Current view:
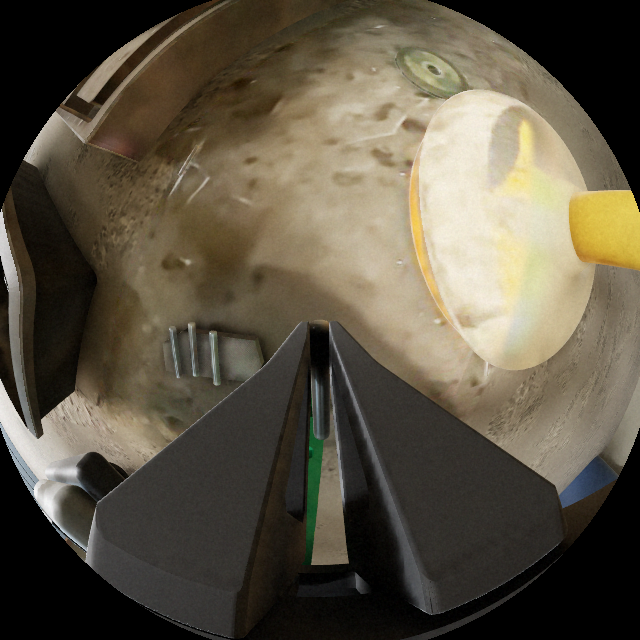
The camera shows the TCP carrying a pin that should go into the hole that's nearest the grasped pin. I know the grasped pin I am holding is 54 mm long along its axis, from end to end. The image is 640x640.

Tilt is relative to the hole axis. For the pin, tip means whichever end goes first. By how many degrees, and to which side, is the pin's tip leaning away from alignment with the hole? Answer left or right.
6.2 degrees, right

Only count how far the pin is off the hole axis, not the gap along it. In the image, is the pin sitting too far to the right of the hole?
Yes

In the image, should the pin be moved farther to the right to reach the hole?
No

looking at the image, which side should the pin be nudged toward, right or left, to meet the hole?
left

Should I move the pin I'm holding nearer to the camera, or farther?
I should move it farther.

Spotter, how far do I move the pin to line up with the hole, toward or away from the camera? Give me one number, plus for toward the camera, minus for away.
-7.6 mm
